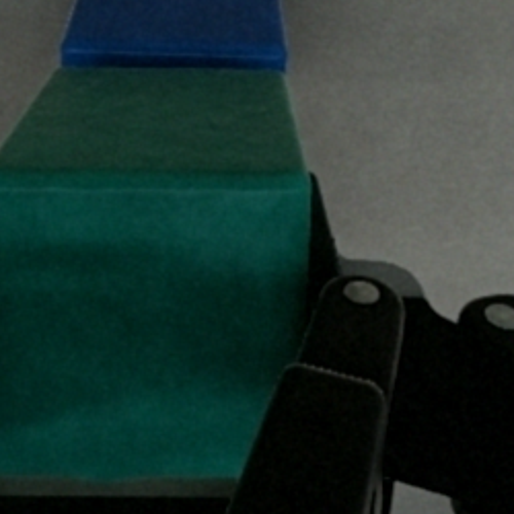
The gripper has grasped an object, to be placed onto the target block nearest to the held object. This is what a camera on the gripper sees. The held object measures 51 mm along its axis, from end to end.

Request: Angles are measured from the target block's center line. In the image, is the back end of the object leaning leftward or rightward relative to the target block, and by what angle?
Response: Leftward, 2°
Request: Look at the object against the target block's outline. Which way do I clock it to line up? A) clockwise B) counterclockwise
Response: A
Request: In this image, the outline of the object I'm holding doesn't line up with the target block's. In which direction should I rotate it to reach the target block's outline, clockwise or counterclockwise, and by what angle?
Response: Clockwise, 2°.
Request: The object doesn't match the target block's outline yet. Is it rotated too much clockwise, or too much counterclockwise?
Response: It's rotated too much counterclockwise.
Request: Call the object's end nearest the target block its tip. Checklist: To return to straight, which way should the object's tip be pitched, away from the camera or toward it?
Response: The tip should be pitched 20° toward the camera.
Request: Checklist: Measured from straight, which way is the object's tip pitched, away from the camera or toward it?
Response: The tip is pitched 20° away from the camera.
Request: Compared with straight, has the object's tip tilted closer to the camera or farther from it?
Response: Farther from the camera.
